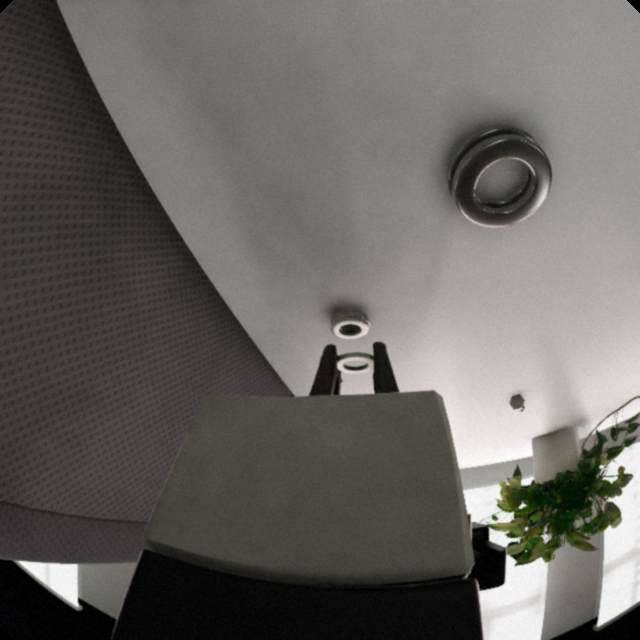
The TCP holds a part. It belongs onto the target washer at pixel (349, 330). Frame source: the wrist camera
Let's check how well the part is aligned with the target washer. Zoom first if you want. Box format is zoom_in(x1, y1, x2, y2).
zoom_in(300, 270, 410, 380)
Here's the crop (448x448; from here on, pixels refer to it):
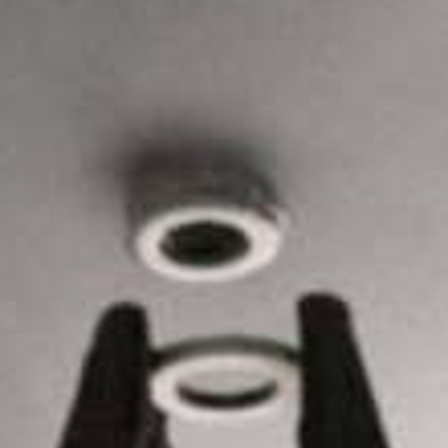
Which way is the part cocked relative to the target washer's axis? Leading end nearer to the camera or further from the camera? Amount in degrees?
Further, 1°
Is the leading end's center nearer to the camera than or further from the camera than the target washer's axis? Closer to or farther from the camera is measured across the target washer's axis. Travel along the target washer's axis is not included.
Nearer
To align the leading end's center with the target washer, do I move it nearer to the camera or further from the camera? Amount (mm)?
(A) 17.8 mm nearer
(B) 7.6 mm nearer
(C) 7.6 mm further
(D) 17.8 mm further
C
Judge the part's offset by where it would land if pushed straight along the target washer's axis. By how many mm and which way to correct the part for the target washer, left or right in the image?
2.2 mm left
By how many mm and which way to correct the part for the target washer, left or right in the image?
2.2 mm left
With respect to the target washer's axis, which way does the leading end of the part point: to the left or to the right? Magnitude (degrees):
0°
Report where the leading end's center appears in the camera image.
(225, 373)
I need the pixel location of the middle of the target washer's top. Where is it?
(203, 245)
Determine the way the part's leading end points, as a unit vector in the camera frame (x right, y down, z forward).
[0.04, -0.85, 0.53]
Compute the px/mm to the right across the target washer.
8.1
